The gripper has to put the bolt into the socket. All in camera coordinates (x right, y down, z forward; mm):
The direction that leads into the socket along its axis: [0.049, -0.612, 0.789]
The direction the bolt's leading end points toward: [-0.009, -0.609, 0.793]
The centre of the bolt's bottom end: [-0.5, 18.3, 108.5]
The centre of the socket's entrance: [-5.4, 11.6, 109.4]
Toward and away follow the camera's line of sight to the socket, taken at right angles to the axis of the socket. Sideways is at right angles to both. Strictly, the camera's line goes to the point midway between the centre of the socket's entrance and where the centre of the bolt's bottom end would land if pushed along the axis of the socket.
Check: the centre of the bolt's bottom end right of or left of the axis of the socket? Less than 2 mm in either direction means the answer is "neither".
right

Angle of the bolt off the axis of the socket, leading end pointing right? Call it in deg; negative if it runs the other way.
-3

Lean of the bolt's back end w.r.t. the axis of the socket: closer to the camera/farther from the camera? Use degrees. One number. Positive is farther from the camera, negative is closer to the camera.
-1

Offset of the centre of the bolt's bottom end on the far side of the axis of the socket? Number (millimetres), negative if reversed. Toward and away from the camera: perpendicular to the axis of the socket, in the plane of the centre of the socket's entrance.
4.3
